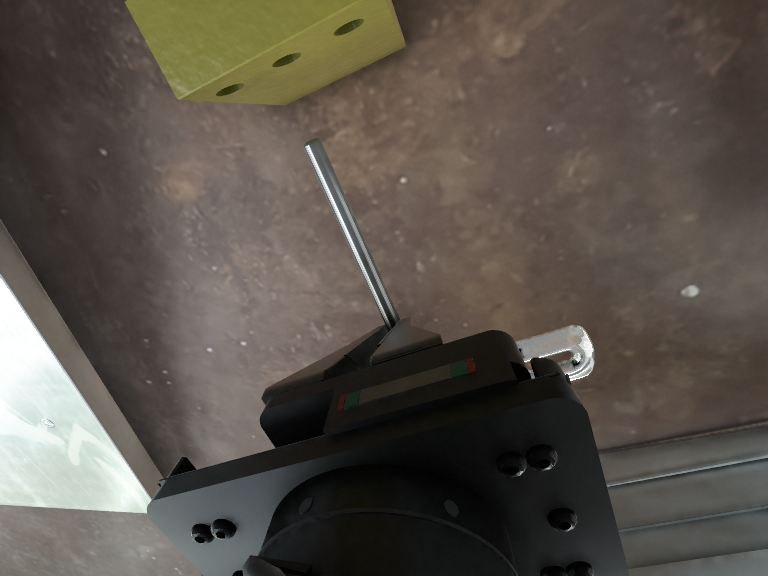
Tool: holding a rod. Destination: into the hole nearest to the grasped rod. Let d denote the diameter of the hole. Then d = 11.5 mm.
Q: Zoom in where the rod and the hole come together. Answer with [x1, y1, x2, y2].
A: [160, 0, 400, 240]
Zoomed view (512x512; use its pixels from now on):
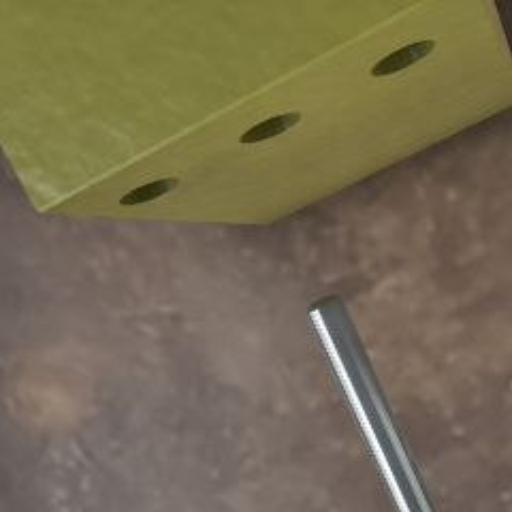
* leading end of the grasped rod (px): (321, 299)
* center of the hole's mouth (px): (270, 128)
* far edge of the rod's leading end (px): (321, 300)
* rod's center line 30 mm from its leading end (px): (391, 453)
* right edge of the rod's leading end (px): (339, 291)
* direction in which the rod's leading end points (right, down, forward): [-0.38, -0.86, -0.35]
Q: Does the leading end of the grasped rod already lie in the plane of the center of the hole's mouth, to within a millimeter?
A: no
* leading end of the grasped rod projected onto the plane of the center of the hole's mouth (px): (248, 133)
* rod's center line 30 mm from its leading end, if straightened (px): (389, 454)
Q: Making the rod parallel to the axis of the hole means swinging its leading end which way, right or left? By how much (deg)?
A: right, 1 degree
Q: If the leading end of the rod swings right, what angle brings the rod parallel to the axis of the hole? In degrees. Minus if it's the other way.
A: +1
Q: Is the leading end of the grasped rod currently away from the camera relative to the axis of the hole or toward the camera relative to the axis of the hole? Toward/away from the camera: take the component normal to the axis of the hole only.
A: toward
